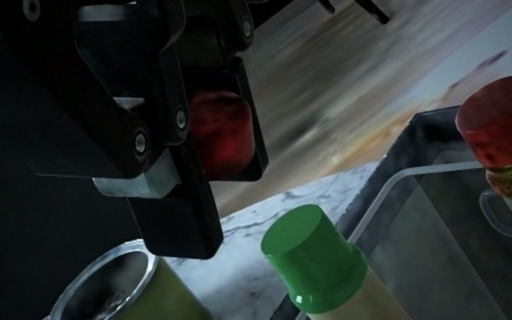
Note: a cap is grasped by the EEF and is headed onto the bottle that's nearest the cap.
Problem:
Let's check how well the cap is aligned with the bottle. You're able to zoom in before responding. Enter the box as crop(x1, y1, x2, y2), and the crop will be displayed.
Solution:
crop(120, 0, 410, 290)
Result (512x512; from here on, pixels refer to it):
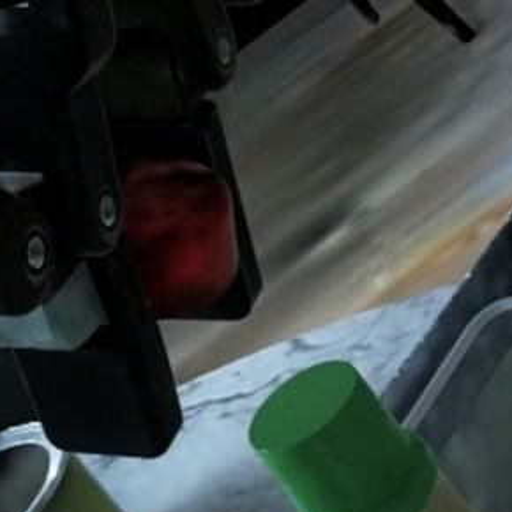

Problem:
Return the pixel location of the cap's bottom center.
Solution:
[158, 270]

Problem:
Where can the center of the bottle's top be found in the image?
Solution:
[301, 404]

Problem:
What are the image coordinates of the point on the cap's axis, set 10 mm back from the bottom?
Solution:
[149, 217]

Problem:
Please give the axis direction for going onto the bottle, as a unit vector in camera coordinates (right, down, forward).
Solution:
[0.55, 0.74, 0.39]

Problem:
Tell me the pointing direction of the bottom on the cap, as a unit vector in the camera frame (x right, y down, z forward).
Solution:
[0.11, 0.78, 0.61]

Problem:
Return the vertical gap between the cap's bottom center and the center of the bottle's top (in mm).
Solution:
37.7 mm

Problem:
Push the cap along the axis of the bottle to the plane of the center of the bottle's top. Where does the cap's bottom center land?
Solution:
[293, 445]

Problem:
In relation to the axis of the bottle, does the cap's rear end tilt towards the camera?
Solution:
yes

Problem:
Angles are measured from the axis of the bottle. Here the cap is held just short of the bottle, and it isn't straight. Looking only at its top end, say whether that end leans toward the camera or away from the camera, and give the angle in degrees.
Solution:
Toward the camera, 19°

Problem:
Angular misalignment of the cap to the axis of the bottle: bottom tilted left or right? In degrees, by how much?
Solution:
left, 22°

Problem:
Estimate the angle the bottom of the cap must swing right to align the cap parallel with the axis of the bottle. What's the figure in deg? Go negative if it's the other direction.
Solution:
+22

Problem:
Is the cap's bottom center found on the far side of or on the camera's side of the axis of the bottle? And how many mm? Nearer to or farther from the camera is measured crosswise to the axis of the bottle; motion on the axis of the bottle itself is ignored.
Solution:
camera's side, 9.5 mm
